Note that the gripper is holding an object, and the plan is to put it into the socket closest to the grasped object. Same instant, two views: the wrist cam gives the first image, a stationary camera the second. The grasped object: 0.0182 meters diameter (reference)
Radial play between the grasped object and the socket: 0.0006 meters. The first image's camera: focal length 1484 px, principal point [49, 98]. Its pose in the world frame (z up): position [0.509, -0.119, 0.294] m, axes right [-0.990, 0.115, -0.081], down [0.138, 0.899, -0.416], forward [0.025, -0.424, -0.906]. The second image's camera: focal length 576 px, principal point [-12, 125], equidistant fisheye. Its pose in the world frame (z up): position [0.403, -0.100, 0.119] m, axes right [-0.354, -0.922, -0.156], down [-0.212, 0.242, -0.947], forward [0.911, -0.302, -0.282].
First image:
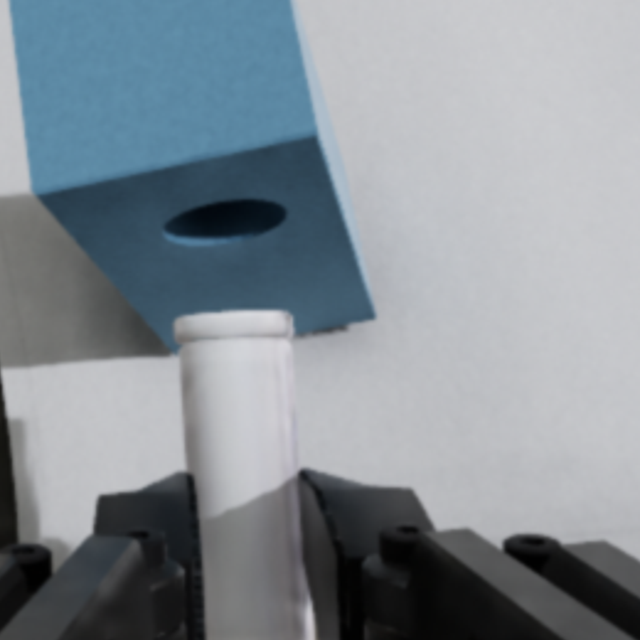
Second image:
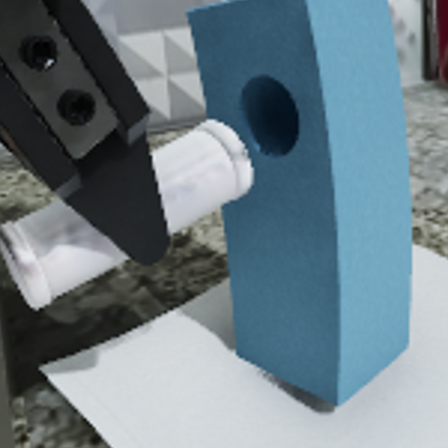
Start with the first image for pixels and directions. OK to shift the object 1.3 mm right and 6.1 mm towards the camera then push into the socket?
No. Swing the object's back end 6° right and 11° towards the camera, pivoting on its leading end. Then make that move, and slide it straight in.

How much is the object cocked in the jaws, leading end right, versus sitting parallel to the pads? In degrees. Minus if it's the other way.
-1
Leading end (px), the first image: [232, 316]
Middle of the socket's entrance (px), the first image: [224, 223]
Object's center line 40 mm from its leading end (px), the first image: [251, 587]
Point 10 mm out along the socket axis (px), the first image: [235, 284]
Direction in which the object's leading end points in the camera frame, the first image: [-0.04, -0.97, 0.23]
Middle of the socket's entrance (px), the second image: [267, 116]
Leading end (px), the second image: [226, 156]
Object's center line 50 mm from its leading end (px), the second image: [27, 263]
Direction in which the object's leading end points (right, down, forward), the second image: [0.90, -0.41, 0.16]
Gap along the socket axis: 13.0 mm
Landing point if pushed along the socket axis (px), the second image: [265, 141]
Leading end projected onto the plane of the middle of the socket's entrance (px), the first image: [218, 237]
